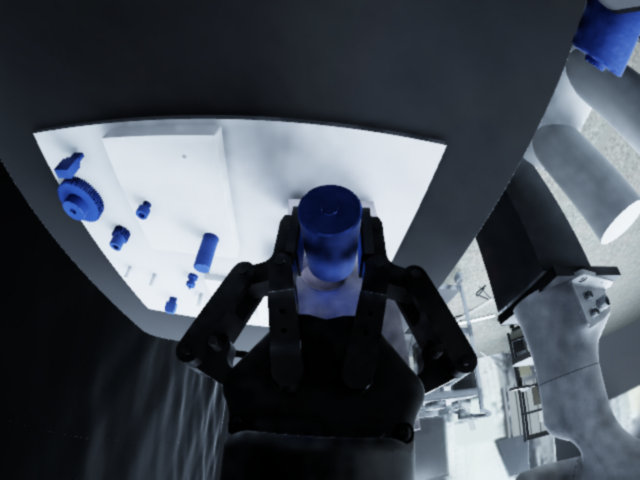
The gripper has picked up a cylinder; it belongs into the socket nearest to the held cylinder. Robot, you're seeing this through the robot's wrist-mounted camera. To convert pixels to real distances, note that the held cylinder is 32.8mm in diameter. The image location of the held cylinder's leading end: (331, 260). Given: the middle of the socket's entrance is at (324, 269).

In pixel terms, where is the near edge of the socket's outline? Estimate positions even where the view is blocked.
(319, 290)

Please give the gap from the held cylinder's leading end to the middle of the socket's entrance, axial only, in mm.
5 mm

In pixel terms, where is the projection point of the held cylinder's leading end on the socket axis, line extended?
(325, 264)

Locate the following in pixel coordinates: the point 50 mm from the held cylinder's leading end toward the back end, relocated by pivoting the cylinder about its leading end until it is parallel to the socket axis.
(342, 209)

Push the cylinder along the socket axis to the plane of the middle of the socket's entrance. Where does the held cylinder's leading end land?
(330, 264)

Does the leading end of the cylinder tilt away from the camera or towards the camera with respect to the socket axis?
away

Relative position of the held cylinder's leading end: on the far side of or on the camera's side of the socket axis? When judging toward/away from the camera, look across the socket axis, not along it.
far side

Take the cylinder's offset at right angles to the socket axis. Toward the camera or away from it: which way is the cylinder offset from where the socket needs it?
Away

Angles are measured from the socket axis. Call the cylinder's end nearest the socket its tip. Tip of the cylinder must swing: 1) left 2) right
1

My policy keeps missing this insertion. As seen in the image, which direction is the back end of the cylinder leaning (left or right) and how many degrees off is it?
Left, 6 degrees
